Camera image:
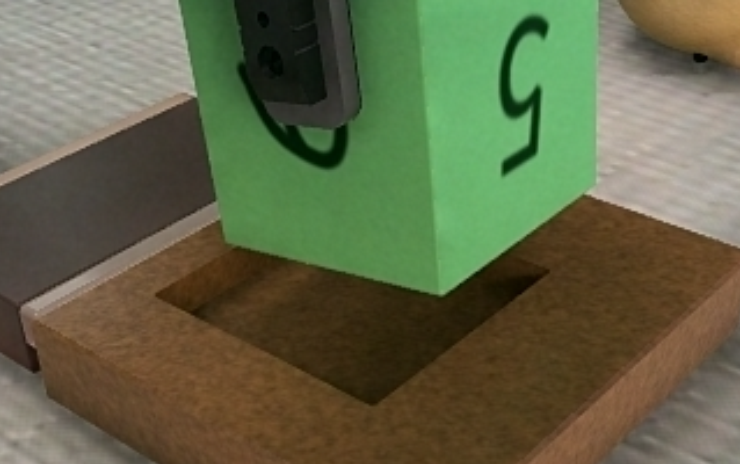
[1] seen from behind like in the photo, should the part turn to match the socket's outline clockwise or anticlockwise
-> clockwise
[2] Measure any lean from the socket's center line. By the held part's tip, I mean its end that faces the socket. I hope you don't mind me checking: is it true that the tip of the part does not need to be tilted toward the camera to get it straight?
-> Yes
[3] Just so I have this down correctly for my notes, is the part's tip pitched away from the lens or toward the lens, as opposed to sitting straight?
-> Toward
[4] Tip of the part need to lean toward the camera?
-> No
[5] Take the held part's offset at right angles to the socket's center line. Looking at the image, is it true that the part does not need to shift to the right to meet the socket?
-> Yes
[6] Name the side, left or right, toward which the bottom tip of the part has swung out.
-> right
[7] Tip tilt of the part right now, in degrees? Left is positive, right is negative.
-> -6°
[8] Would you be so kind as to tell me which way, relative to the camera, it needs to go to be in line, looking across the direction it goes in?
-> Toward the camera
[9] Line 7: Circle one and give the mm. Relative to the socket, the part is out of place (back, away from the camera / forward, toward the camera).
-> Back, away from the camera, 11 mm
